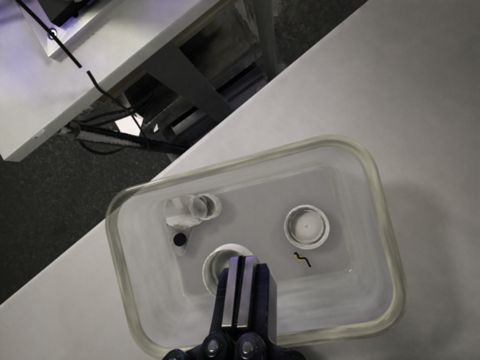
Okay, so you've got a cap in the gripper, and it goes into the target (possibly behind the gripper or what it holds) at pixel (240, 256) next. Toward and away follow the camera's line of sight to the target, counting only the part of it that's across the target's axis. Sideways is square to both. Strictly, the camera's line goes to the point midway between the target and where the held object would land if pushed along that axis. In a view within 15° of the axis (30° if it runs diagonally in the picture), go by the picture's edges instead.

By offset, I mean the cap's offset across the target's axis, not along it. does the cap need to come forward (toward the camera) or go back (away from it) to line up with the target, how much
forward, 7.9 mm
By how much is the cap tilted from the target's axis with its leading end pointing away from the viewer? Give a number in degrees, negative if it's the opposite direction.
-3
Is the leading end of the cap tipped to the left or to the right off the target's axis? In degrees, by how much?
right, 1 degree
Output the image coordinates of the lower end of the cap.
[233, 269]
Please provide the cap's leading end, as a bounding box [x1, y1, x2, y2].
[208, 243, 259, 294]
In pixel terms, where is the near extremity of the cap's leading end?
[246, 247]
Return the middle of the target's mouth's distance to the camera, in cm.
16.3 cm
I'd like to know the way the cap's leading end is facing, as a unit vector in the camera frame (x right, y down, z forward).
[0.23, -0.07, 0.97]
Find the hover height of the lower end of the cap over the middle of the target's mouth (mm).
2.9 mm
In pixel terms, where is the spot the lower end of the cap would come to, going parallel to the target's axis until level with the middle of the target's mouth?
[234, 267]
